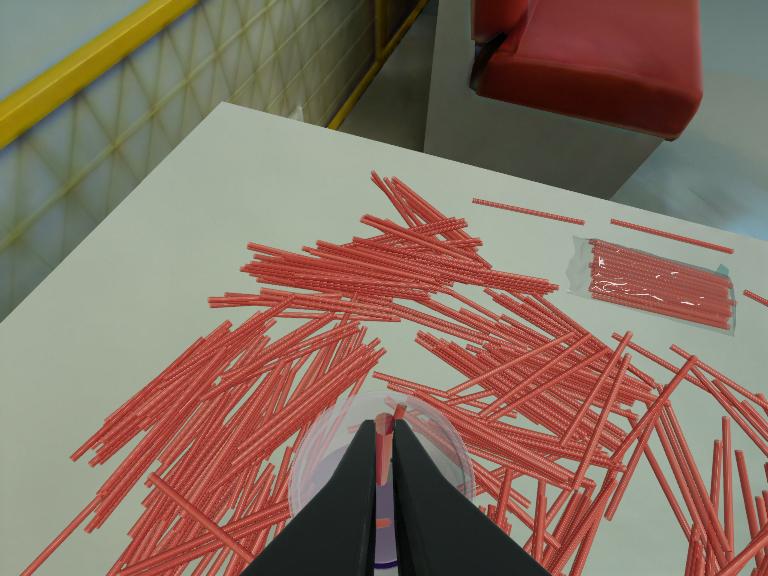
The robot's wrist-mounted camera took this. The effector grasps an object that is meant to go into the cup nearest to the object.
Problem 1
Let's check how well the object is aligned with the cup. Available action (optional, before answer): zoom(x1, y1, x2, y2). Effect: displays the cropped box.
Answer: zoom(220, 256, 540, 576)
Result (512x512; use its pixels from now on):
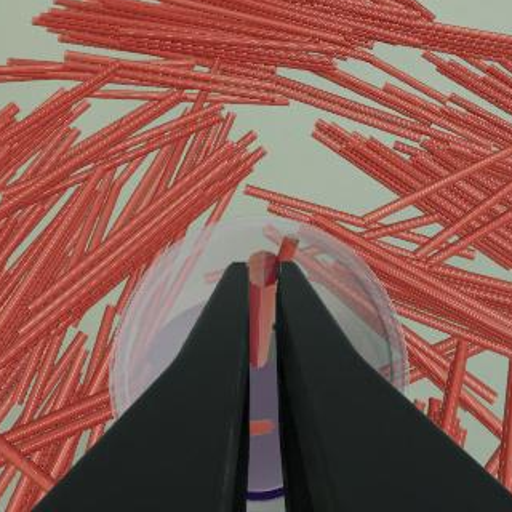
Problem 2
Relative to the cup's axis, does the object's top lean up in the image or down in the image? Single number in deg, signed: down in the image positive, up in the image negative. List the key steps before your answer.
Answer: Bottom at [257, 358]
50 mm back along its center line: [259, 336]
If it were straight, that would be at [259, 323]
The difference has a component of 12.6 px down in the image
At about 4.26 px/mm, that's 12.6 / 4.26 = 3.0 mm
Its top leans asin(3.0 / 50) = 3° that way, so its bottom points up in the image
Answer: 3
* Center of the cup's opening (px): [259, 358]
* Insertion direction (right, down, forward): [-0.01, 0.55, 0.84]
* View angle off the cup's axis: 9 degrees
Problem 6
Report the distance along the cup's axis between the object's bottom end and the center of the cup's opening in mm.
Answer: Unclear when looking along the axis: roughly 0 to 22 mm. A look from the side would help.
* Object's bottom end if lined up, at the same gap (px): [259, 357]
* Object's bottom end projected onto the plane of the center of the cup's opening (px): [257, 359]
